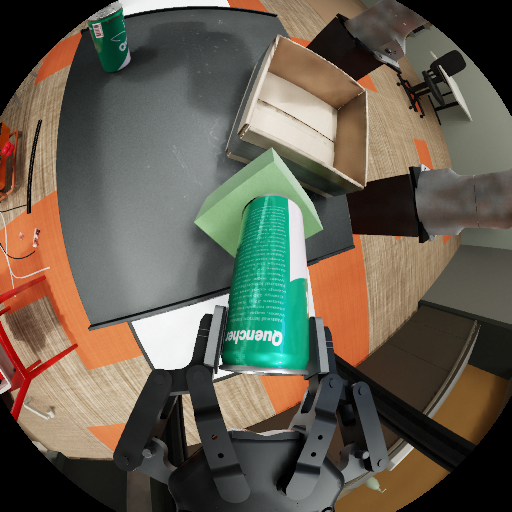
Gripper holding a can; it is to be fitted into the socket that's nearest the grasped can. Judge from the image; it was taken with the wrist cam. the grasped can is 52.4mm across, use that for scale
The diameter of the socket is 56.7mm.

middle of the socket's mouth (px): (269, 220)
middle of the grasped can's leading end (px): (273, 213)
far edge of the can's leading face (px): (274, 230)
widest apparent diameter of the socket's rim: 57 px
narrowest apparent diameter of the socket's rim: 47 px
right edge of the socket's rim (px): (297, 219)
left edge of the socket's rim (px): (241, 221)
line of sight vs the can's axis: 42°
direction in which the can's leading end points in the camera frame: [0.09, -0.81, 0.58]
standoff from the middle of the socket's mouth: 11 mm
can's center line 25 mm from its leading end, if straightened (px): (274, 229)
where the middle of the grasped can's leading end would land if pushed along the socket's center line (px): (272, 207)
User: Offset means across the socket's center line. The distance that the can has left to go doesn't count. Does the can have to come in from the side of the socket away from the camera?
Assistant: No
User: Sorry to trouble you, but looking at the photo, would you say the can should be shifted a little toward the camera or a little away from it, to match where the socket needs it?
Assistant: away
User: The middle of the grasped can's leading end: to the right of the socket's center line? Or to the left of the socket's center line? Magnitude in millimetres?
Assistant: 4 mm right
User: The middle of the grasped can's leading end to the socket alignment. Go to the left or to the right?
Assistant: left
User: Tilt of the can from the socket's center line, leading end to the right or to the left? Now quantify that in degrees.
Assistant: 4° right
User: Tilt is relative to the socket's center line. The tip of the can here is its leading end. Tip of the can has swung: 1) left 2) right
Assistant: 2
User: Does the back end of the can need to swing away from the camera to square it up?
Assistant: No
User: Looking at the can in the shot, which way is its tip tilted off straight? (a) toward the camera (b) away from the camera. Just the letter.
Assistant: a
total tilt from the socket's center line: 12°
